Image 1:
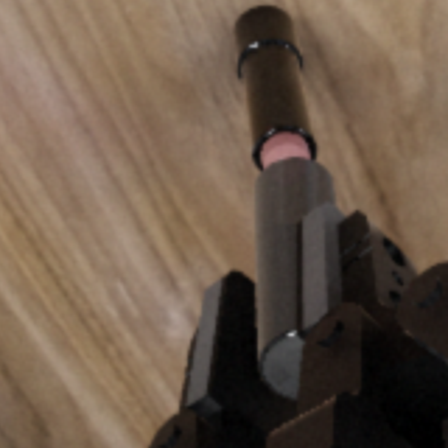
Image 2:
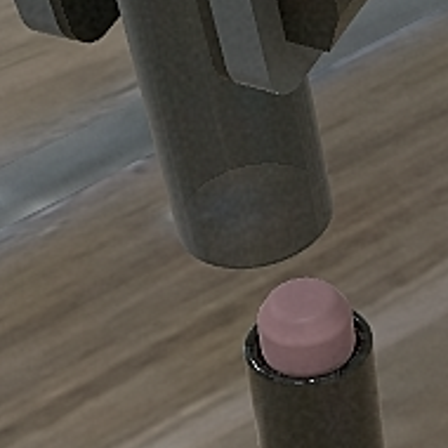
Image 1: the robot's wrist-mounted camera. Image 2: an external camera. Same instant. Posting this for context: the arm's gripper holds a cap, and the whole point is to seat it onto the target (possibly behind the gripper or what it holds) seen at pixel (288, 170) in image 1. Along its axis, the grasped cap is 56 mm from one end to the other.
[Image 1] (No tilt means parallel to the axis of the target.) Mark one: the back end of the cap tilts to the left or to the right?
left
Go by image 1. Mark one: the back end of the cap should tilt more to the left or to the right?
right
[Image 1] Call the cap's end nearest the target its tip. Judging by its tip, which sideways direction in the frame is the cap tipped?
Right
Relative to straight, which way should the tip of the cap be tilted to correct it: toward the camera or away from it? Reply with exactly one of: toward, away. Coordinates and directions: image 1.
toward
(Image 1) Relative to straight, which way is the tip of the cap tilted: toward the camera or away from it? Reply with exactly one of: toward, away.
away
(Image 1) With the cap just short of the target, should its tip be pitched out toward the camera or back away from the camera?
Out toward the camera
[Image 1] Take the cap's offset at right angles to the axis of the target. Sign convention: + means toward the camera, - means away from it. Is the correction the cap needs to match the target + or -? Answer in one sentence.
The correction is -.
